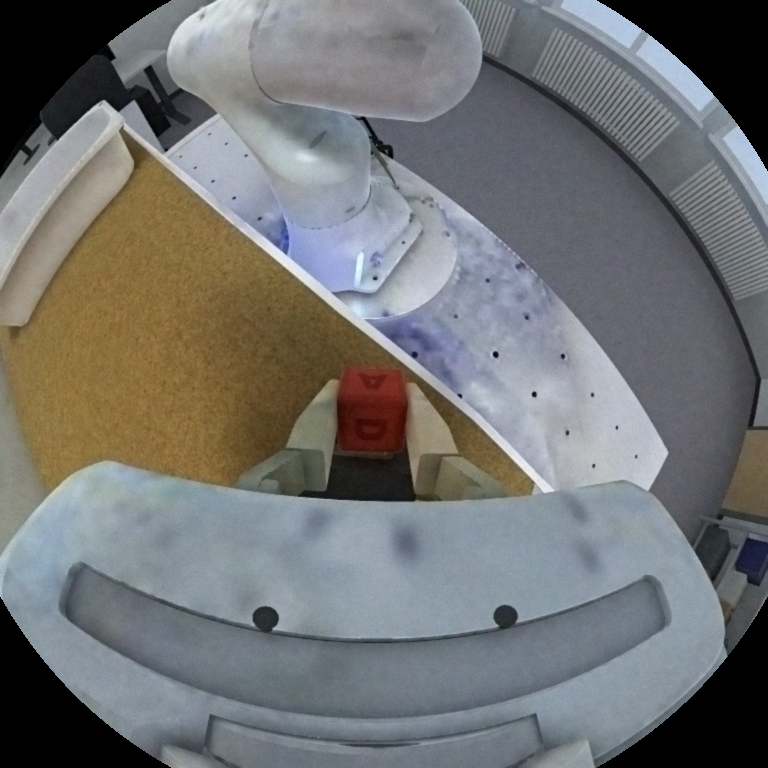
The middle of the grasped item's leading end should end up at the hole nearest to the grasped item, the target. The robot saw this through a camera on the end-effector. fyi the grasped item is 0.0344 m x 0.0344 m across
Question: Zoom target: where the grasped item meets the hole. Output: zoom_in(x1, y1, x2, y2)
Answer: zoom_in(240, 330, 420, 510)
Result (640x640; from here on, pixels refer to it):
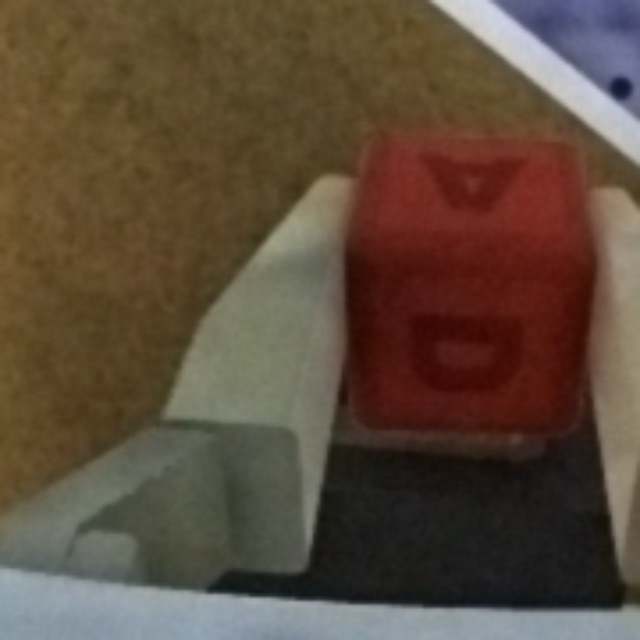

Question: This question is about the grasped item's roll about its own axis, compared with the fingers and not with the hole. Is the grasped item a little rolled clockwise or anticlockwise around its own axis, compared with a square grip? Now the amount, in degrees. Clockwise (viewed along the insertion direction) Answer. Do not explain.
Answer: 0°

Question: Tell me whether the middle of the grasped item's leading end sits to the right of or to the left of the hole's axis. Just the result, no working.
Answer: right

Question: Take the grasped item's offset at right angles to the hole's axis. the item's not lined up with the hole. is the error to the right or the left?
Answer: to the right

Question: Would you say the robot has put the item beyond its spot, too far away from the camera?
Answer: No

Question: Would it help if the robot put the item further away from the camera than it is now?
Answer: Yes

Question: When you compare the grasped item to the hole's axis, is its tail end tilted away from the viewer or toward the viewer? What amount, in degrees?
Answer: 10° toward

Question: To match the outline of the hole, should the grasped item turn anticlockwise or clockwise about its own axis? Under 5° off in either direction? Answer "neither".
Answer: neither

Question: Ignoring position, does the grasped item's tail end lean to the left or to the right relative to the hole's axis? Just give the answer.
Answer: left

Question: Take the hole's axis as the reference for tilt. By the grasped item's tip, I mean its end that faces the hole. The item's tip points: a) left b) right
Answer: b
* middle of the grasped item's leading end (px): (465, 369)
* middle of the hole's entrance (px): (409, 374)
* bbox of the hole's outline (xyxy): [275, 310, 524, 449]
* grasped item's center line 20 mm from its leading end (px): (469, 267)
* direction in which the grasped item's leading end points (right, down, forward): [-0.06, 0.86, 0.50]
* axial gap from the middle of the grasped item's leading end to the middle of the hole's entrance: 8.8 mm
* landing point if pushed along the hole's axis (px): (460, 416)
